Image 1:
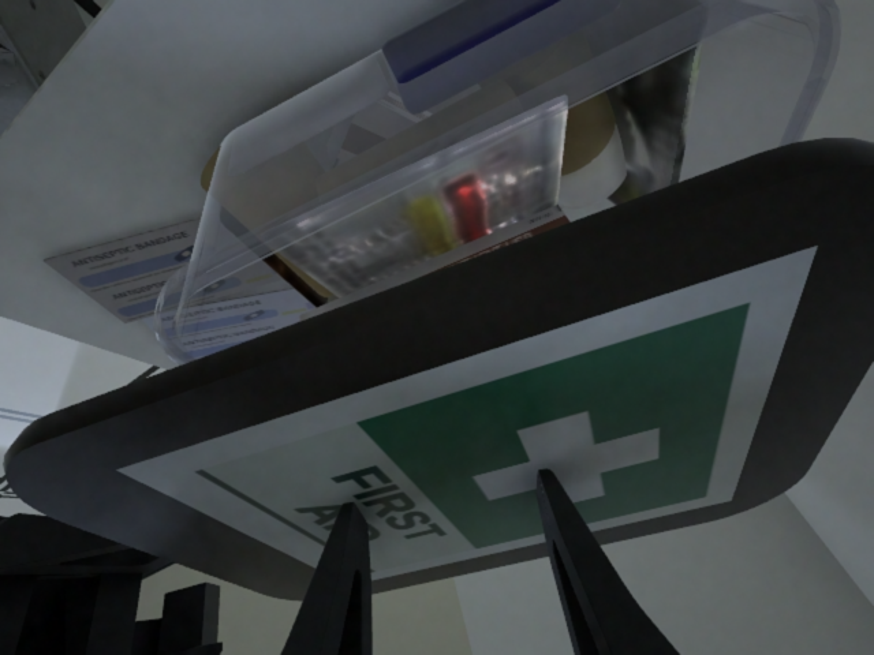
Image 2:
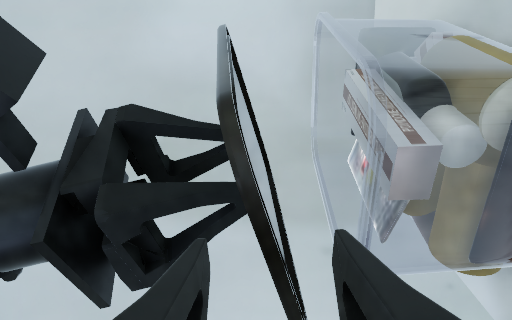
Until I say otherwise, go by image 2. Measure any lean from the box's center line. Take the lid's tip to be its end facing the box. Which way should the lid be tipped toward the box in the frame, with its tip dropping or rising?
dropping
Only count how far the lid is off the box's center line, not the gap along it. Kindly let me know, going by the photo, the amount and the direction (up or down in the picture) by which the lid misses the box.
Down, 14 mm
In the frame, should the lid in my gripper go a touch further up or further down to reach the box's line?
up
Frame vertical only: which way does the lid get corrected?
Toward the top
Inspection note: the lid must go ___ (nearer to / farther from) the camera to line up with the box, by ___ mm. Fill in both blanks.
Farther from, 25 mm
